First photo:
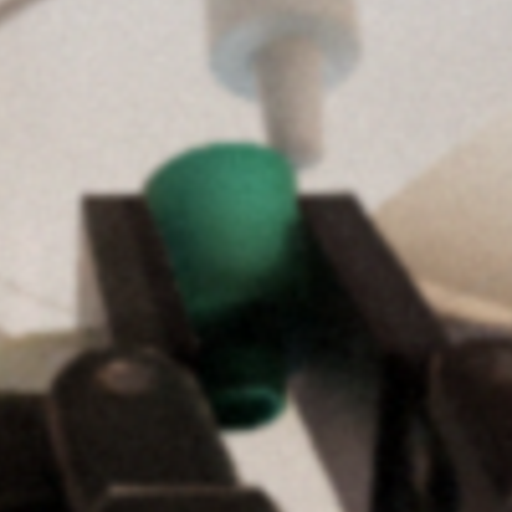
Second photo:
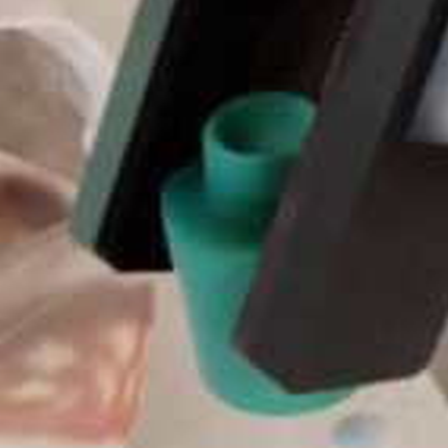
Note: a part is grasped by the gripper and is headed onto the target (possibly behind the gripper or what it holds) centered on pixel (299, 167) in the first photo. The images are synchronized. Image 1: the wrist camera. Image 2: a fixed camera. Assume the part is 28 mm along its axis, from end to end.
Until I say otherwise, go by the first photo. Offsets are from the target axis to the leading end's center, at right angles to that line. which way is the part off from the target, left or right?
left
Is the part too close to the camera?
Yes.
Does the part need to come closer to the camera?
No.
